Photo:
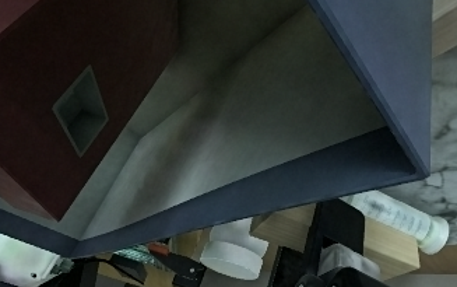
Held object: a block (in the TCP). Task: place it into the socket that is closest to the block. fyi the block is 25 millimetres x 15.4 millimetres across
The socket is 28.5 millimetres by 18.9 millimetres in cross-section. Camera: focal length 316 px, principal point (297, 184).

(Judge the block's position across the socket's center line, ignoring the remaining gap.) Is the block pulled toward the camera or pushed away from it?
pulled
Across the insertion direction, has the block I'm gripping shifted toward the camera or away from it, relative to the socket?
It has shifted toward the camera.
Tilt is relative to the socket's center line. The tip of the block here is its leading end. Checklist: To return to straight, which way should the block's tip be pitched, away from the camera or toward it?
The tip should be pitched 12.1° away from the camera.
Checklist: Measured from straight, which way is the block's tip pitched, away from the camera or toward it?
The tip is pitched 12.1° toward the camera.
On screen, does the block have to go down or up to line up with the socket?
Up
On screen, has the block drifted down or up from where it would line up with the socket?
Down
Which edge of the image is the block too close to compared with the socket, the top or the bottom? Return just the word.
bottom
